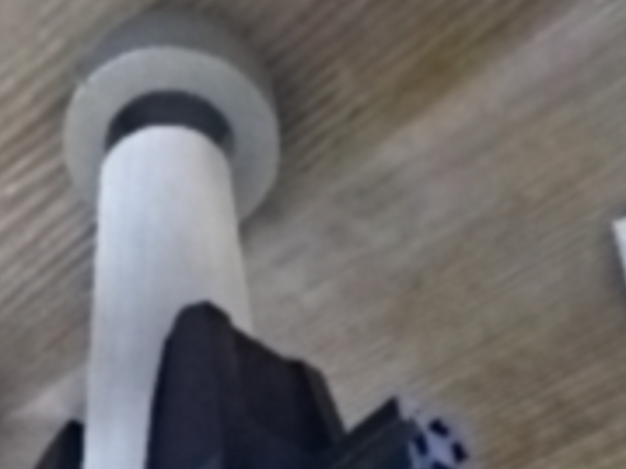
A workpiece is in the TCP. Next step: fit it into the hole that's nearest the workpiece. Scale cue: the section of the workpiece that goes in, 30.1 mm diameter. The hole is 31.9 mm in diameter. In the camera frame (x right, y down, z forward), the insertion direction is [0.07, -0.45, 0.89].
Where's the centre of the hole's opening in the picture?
[170, 150]

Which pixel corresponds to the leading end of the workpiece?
[164, 179]

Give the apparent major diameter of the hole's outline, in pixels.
132

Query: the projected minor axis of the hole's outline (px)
117

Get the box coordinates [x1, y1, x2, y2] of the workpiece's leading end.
[101, 125, 228, 228]

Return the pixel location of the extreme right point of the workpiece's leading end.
[228, 183]

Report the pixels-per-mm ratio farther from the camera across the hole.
3.7

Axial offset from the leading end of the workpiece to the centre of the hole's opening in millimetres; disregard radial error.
8 mm

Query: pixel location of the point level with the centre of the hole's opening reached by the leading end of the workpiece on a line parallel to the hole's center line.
[166, 163]

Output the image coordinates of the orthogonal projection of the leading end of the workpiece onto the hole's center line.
[168, 166]

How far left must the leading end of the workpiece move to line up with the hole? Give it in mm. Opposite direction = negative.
0

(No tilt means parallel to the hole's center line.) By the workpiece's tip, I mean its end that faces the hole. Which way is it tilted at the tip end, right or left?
left

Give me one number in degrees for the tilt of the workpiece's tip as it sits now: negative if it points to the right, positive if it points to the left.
+6°

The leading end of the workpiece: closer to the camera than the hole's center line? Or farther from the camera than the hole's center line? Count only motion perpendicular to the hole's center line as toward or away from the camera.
farther

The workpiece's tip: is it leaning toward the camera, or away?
toward

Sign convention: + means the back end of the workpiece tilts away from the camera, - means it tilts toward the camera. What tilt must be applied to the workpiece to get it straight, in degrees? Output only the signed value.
-7

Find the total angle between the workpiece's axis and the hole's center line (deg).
9
